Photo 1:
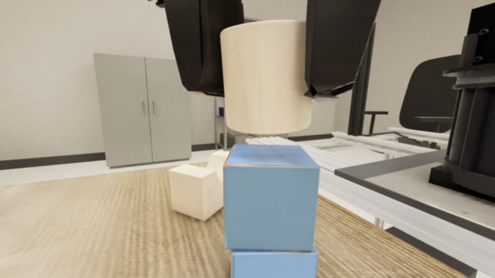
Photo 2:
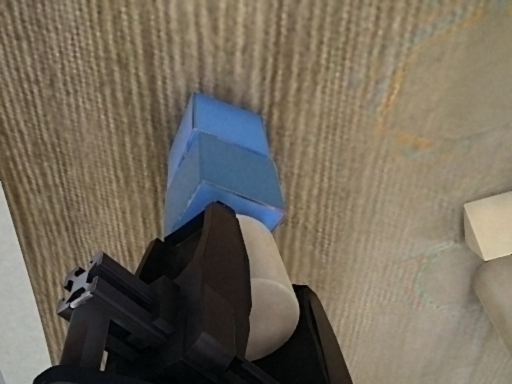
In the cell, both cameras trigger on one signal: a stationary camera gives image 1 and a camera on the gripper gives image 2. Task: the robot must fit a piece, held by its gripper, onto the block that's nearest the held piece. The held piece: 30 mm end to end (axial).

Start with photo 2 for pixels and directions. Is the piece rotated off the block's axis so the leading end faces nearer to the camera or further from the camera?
Further
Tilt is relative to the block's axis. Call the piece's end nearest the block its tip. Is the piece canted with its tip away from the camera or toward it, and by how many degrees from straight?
Tip away from the camera, 5°
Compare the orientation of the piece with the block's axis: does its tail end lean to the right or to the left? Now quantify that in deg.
Right, 6°
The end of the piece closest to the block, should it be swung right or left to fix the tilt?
It should be swung right.
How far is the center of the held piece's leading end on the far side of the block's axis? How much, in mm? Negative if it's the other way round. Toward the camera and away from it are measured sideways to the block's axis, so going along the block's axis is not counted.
0
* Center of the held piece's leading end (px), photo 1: (268,122)
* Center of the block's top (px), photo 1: (268,152)
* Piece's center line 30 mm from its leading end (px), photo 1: (266,29)
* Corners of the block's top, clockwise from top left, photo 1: (232,143), (300,144), (322,166), (222,164)
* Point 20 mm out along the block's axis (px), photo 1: (270,97)
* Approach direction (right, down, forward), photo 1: [-0.02, 0.98, 0.20]
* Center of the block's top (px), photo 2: (223,230)
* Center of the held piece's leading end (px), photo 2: (227,254)
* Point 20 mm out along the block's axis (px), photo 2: (226,274)
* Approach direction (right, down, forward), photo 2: [-0.09, -0.59, 0.80]
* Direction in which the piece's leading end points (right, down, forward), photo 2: [-0.20, -0.51, 0.84]
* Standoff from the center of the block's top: 11 mm
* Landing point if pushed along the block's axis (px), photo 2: (225,230)
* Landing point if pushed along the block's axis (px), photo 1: (266,153)
